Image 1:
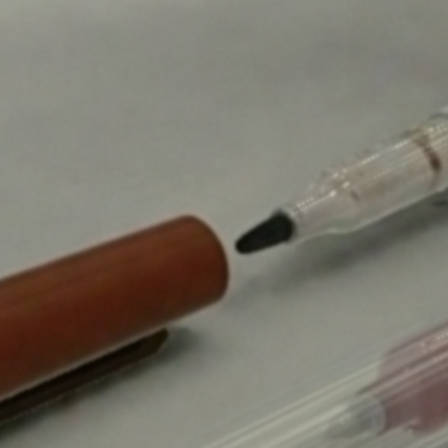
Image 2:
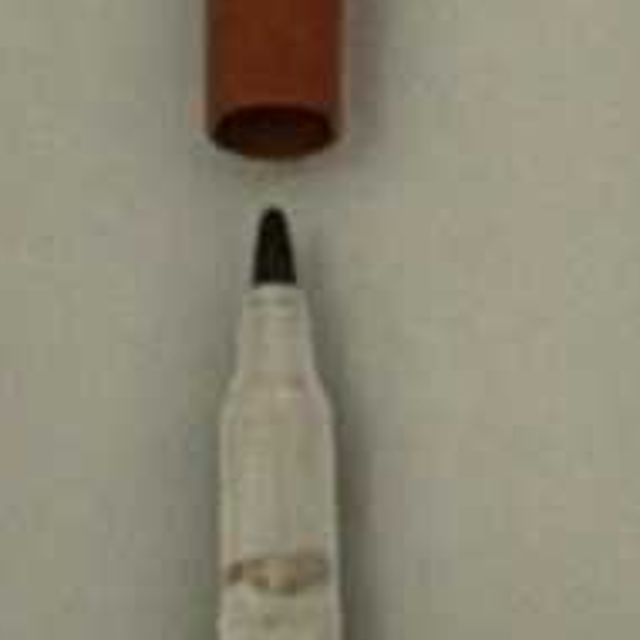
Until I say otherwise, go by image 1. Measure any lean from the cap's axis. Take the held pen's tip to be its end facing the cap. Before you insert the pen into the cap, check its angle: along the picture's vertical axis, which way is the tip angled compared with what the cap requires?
Down
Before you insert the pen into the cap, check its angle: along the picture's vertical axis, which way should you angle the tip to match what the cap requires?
Up
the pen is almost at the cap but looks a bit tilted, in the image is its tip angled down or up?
its tip is angled down.
